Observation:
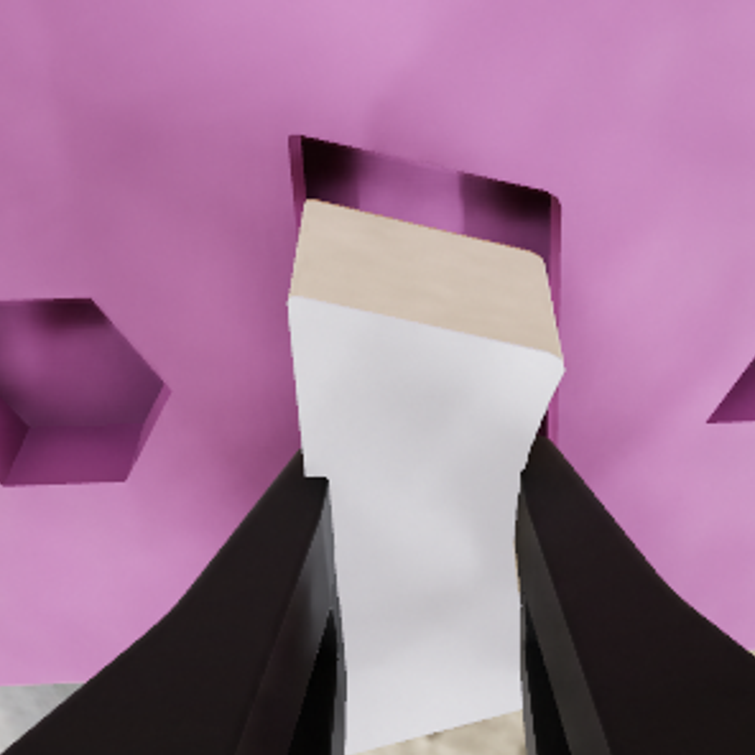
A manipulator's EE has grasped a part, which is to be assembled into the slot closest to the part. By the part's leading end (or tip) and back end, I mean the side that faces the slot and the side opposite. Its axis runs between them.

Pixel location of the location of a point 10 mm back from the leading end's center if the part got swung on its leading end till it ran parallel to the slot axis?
(436, 491)
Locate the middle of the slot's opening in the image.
(435, 382)
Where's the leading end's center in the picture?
(434, 429)
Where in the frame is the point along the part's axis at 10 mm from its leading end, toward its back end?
(436, 491)
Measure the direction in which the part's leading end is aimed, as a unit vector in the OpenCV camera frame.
[-0.07, -0.52, 0.85]
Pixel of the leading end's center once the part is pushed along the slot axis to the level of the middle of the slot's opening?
(434, 400)
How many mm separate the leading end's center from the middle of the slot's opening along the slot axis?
5.2 mm
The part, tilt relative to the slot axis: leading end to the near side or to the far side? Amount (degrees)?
0°
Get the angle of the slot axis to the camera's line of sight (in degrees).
31
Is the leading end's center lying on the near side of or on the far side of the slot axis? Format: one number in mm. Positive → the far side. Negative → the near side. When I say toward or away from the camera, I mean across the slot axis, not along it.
2.1
